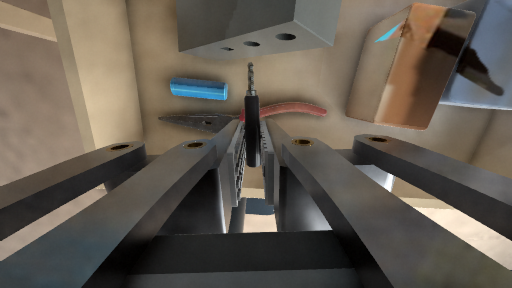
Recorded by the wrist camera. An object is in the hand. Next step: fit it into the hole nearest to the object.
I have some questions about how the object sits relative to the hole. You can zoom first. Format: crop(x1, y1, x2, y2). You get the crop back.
crop(190, 10, 320, 140)
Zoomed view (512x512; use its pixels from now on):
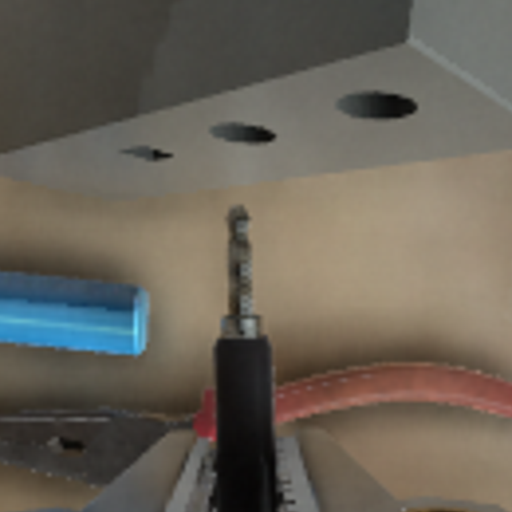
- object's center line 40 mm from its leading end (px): [247, 486]
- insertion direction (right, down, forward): [0.08, -0.95, -0.29]
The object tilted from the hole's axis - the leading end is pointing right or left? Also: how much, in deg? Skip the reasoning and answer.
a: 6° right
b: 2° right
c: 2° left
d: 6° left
d
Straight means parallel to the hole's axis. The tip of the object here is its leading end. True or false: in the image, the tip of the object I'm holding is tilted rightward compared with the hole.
False
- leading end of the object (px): [237, 205]
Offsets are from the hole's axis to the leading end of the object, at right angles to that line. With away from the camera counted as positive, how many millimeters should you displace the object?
5.6 mm
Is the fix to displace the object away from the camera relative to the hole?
Yes
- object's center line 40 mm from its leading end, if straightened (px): [219, 491]
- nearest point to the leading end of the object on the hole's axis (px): [238, 212]
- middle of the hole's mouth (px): [242, 134]
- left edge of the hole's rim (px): [208, 130]
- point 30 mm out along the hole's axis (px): [229, 356]
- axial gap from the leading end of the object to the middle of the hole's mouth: 9.9 mm
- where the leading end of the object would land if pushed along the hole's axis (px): [242, 122]
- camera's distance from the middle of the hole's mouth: 10.6 cm
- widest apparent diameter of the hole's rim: 68 px
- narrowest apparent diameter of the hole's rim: 19 px
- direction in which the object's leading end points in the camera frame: [-0.03, -0.93, -0.37]
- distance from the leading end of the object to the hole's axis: 5.6 mm
